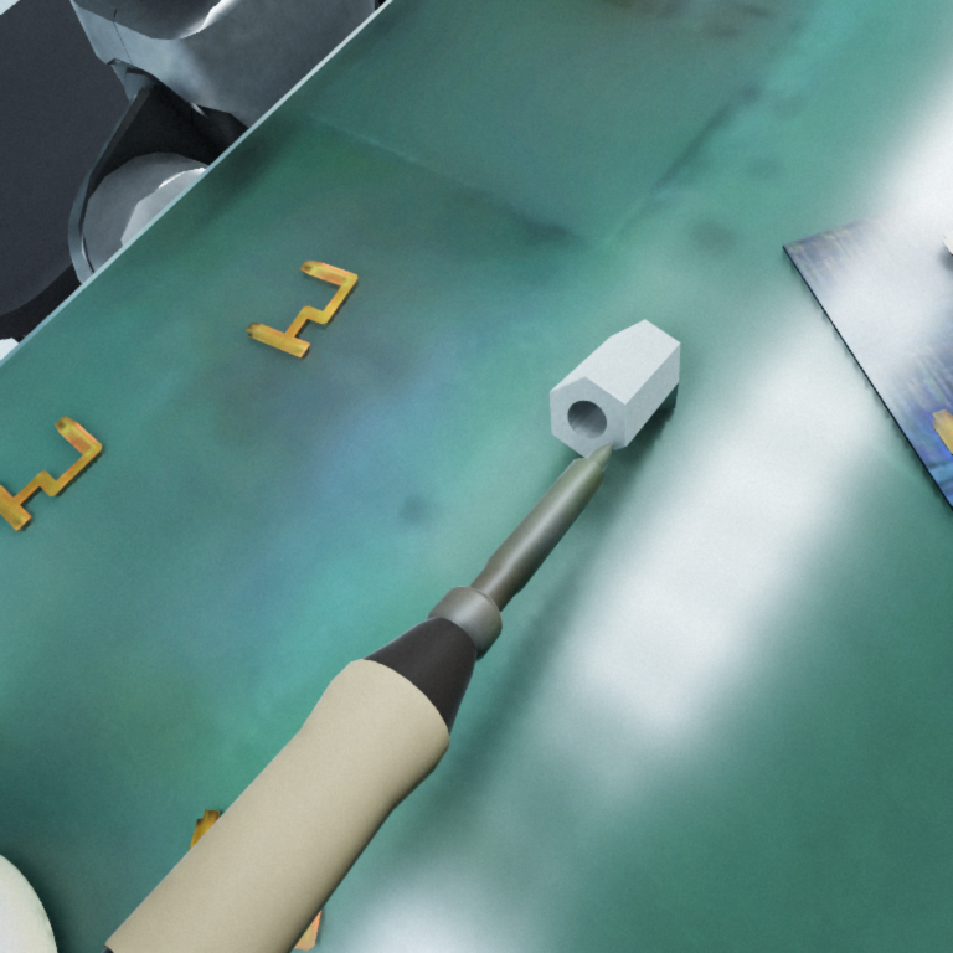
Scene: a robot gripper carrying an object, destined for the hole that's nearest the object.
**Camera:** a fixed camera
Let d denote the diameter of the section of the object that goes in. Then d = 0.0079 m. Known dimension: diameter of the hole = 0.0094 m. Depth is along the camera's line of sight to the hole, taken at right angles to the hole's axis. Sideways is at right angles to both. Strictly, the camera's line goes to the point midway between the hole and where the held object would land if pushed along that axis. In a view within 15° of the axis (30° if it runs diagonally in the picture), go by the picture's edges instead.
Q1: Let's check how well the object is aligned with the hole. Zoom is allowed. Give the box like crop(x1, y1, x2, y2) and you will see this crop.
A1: crop(540, 370, 690, 520)
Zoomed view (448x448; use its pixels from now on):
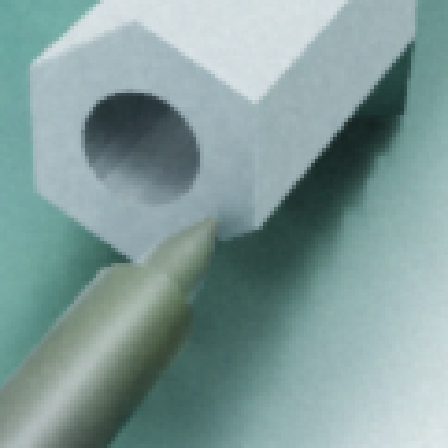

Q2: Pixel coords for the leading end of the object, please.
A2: (212, 223)

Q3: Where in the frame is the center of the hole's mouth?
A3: (140, 149)

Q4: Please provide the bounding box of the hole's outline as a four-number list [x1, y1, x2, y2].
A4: [82, 90, 199, 206]

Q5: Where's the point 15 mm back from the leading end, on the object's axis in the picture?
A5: (122, 334)

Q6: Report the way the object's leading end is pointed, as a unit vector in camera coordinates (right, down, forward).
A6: [0.53, -0.54, 0.65]

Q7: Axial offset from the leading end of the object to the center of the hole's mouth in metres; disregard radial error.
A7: 0.0026 m

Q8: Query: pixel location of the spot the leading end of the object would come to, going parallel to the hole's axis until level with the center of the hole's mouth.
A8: (225, 208)

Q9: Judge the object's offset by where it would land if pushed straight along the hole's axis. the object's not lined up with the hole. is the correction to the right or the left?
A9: to the left

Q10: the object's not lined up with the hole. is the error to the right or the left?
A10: to the right

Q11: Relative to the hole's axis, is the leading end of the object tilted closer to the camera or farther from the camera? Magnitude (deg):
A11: 5 deg closer

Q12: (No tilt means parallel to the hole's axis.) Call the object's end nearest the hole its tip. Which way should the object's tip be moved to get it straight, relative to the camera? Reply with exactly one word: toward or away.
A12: away

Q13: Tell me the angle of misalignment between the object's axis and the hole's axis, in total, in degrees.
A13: 5
